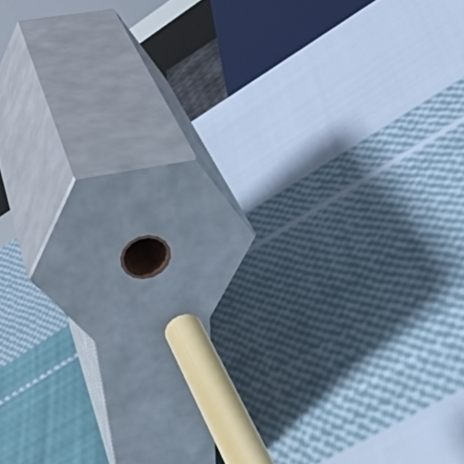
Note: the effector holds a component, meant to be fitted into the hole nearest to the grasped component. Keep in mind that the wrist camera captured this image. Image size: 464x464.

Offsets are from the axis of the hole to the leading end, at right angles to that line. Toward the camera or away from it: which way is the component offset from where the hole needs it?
Toward
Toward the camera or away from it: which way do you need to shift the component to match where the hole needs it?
Away
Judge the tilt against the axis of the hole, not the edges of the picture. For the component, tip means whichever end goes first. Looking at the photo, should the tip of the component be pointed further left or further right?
It should be pointed further right.
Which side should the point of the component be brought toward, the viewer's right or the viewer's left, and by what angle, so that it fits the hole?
The viewer's right, 2°
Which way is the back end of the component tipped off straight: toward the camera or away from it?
The back end is tipped away from the camera.
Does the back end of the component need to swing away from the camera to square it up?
No
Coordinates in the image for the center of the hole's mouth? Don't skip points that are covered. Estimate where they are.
[145, 257]
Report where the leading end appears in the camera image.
[182, 326]
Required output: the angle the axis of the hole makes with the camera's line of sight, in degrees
35 degrees
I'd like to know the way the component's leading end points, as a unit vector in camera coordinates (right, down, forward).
[-0.37, -0.64, 0.68]
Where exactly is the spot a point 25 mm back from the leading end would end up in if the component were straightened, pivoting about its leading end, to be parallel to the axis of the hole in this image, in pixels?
[237, 457]
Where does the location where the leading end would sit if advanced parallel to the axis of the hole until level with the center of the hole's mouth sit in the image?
[139, 227]
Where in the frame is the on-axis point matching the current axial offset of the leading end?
[187, 357]
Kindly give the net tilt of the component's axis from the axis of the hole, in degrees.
5 degrees
